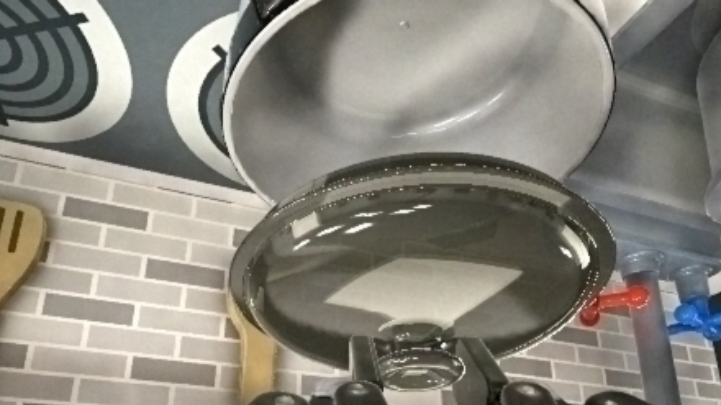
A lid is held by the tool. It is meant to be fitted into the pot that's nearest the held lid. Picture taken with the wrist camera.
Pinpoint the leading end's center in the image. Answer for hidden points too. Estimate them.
[411, 272]
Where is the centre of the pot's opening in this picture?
[407, 148]
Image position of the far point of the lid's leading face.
[413, 339]
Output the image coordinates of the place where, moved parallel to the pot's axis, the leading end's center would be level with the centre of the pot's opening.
[408, 178]
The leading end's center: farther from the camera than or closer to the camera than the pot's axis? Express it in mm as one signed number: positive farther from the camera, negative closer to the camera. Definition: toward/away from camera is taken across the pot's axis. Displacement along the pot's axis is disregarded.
16
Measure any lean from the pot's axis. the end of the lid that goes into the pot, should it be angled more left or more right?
right
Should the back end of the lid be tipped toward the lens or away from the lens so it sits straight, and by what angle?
Away from the lens, 5°
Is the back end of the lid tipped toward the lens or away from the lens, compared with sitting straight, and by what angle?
Toward the lens, 5°
